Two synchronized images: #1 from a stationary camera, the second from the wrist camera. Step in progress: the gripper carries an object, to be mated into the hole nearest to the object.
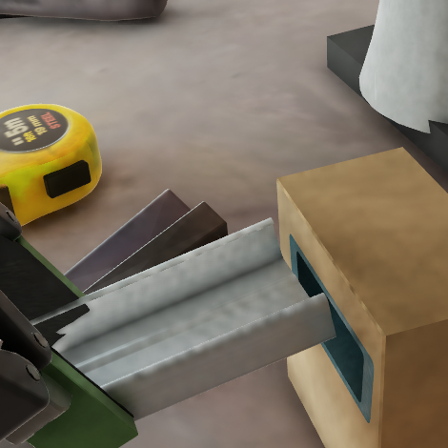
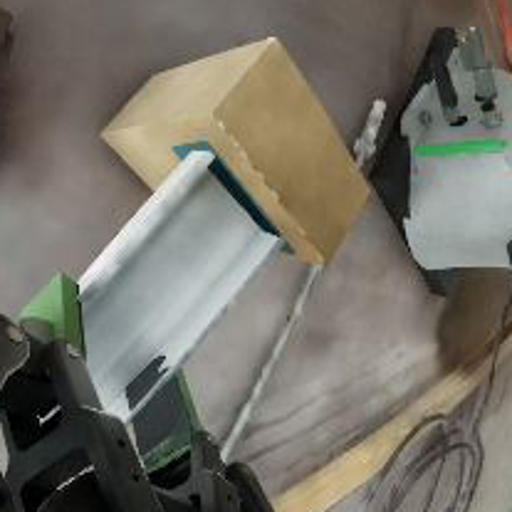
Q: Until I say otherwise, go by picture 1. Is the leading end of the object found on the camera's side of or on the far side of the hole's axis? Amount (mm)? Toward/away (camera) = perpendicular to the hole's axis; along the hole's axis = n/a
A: camera's side, 2 mm

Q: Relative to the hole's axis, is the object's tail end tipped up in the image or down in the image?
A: down

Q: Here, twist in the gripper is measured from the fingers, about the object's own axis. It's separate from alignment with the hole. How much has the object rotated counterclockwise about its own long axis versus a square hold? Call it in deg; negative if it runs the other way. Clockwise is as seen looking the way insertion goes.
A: 2.7

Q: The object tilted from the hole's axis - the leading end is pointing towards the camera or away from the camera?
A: towards

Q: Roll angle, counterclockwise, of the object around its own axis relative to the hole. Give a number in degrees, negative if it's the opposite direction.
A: 3.5
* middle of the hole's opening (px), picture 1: (327, 324)
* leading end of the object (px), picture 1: (302, 275)
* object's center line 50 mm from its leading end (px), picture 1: (149, 339)
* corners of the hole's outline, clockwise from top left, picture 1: (296, 249), (363, 353), (362, 408), (298, 301)
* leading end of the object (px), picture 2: (239, 196)
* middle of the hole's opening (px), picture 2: (235, 201)
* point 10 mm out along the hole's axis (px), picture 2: (222, 219)
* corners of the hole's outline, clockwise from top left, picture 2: (181, 156), (213, 154), (285, 244), (252, 239)
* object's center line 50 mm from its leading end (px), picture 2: (151, 298)
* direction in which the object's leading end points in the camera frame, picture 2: [0.65, -0.76, 0.07]
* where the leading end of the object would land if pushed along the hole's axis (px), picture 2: (246, 187)
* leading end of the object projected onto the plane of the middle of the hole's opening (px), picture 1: (316, 271)

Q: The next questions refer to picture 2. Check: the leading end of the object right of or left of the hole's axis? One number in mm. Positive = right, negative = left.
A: 0

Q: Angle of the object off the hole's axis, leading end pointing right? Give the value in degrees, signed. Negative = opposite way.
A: 4.9
